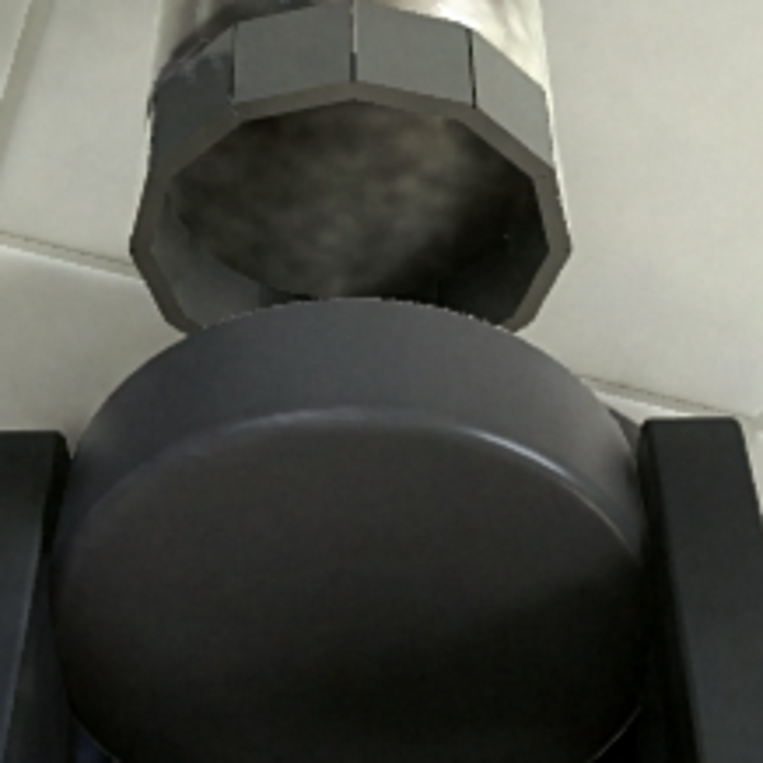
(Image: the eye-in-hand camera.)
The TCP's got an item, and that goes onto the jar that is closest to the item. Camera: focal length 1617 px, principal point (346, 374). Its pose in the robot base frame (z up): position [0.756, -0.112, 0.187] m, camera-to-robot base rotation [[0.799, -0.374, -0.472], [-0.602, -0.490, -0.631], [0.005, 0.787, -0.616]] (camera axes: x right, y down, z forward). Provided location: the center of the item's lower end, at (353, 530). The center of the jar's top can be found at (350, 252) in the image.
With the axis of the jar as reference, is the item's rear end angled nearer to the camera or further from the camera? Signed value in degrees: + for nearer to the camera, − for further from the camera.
13.5

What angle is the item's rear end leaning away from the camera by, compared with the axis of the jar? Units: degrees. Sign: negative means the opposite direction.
-13.5

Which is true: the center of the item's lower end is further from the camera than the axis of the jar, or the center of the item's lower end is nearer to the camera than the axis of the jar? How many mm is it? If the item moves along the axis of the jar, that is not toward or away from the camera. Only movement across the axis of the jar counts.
Further, 0.1 mm

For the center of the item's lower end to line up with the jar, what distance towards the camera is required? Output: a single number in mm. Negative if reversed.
0.1

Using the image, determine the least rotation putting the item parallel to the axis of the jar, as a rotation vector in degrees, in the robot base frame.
[11, -8, 0]

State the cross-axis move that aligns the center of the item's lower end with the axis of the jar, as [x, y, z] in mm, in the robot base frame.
[0.0, 0.1, 0.0]

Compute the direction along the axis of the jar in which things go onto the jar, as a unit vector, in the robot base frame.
[0.00, 0.00, -1.00]
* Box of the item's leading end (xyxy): [65, 294, 642, 719]
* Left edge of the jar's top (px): (128, 254)
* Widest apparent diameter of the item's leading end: 578 px
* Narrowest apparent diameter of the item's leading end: 423 px
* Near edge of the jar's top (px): (348, 83)
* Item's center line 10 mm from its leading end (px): (353, 625)
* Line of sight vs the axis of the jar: 47.6 degrees
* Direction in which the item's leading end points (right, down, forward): [0.00, -0.62, 0.78]
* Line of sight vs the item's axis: 44.0 degrees
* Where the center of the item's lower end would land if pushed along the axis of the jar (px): (351, 253)
